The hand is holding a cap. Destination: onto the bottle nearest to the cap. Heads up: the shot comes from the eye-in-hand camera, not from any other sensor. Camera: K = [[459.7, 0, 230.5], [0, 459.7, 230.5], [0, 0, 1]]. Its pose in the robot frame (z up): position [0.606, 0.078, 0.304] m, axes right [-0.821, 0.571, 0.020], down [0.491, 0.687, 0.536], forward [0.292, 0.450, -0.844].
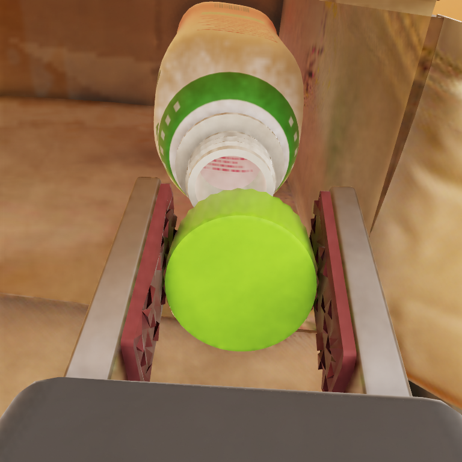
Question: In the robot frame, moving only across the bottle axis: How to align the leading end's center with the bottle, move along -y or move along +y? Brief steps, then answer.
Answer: Move right ≈ -1.8 mm, along [-0.85, 0.53, 0.00]
Move to the far side ≈ -0.2 mm, along [0.53, 0.85, 0.00]
y: -1.8 × 0.53 + -0.2 × 0.85 = -1.1 mm
Final answer: -y
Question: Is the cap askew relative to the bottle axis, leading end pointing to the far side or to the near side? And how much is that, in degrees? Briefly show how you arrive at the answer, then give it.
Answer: If it were straight, the cap would be seen about 36° from end-on
It's seen about 23° from end-on
Its back end leans 36 - 23 = 13° to the near side, so its leading end points to the far side
Final answer: Far side, 13 degrees
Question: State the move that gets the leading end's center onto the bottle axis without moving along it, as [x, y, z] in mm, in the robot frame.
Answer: [1.4, -1.1, 0.0]
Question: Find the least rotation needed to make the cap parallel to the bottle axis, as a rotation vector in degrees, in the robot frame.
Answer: [-12, 4, 0]
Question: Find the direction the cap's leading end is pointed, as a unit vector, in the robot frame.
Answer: [0.07, 0.20, -0.98]
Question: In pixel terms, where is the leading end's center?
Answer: (241, 254)
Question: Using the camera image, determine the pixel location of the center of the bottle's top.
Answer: (230, 189)
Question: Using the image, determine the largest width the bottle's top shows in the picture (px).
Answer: 87 px
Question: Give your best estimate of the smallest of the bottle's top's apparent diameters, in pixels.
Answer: 76 px
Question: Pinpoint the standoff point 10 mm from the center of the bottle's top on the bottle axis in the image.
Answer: (231, 206)
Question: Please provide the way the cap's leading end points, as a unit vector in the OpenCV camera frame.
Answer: [0.04, -0.35, 0.94]
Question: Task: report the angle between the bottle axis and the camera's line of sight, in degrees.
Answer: 27 degrees
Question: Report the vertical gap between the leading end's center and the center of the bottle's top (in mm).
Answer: 32.5 mm
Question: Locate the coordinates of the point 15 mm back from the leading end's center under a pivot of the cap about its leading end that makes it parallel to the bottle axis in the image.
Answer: (244, 298)
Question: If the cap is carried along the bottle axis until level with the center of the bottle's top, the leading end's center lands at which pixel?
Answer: (237, 189)
